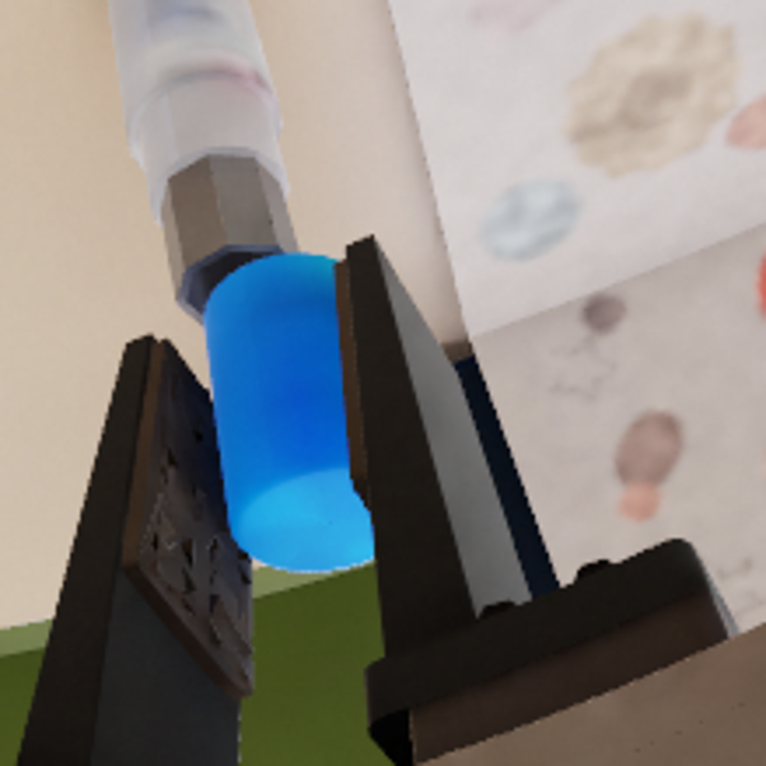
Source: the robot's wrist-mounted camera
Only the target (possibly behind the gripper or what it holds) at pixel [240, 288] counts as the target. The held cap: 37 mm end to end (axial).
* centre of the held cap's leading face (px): (288, 313)
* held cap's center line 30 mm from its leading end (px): (321, 478)
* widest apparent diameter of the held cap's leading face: 171 px
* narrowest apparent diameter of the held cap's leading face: 115 px
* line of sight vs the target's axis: 48 degrees
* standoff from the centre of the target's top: 5 mm
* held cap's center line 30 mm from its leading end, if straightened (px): (335, 482)
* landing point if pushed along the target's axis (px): (281, 288)

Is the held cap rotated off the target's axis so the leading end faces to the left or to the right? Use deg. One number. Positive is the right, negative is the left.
3

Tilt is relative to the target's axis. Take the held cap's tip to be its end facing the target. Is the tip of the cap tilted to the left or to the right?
The tip is tilted to the right.

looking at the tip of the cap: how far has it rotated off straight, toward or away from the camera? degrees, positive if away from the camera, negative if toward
+3°

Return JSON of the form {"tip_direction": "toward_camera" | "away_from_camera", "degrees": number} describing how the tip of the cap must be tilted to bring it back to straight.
{"tip_direction": "toward_camera", "degrees": 3}

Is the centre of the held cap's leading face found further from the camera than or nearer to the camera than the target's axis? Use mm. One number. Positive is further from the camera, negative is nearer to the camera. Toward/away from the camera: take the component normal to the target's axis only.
2

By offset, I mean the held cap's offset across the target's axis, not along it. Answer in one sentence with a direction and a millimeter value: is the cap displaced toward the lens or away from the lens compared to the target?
It is displaced 2 mm away from the lens.
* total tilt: 4 degrees
